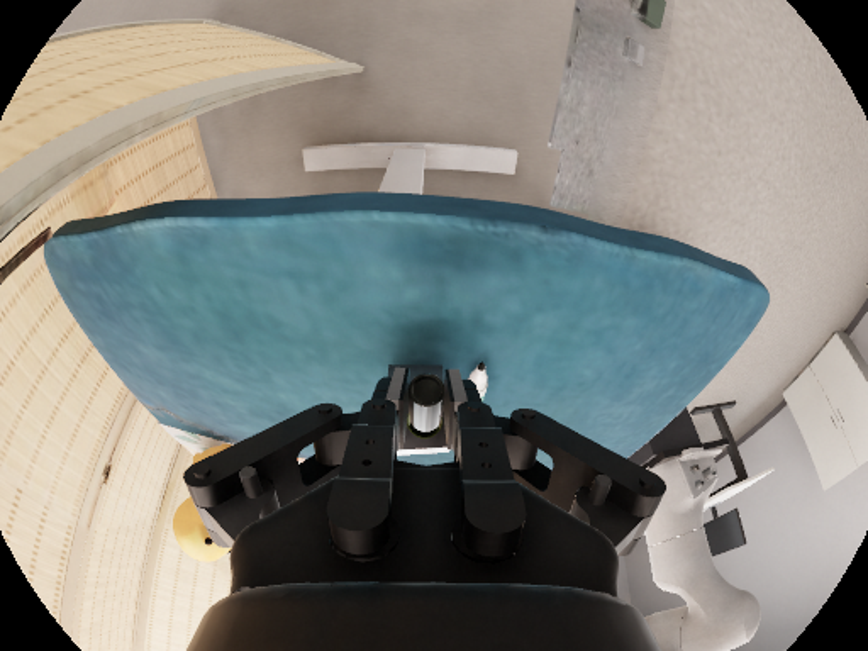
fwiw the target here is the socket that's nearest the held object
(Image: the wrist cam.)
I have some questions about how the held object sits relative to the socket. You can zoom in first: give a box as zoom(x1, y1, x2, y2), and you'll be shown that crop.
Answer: zoom(350, 320, 520, 490)
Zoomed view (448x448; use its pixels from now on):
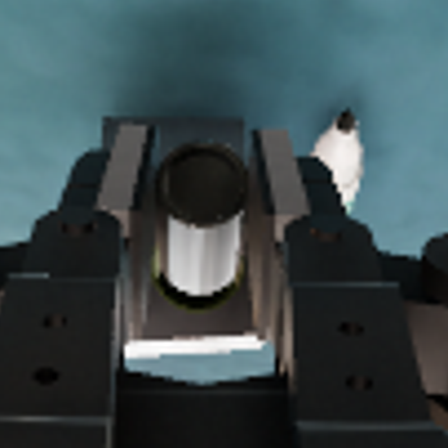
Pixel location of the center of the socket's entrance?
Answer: (197, 265)
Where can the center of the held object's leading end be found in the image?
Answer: (199, 254)
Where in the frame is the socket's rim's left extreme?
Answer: (153, 264)
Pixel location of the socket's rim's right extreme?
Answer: (241, 265)
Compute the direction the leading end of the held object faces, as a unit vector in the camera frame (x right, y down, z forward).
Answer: [-0.04, 0.55, 0.83]
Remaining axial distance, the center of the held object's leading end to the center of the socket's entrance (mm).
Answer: Hard to tell when looking along the axis: roughly 0 to 17 mm. A side view would settle it.
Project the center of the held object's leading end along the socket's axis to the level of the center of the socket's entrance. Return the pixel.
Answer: (198, 261)
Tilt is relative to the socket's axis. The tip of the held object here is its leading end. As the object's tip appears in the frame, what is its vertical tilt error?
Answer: Tip tilted down
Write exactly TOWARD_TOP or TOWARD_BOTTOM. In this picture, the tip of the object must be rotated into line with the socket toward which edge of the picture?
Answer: TOWARD_TOP
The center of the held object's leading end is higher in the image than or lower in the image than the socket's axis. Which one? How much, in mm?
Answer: Higher, 0.9 mm
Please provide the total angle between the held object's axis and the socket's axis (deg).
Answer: 7°
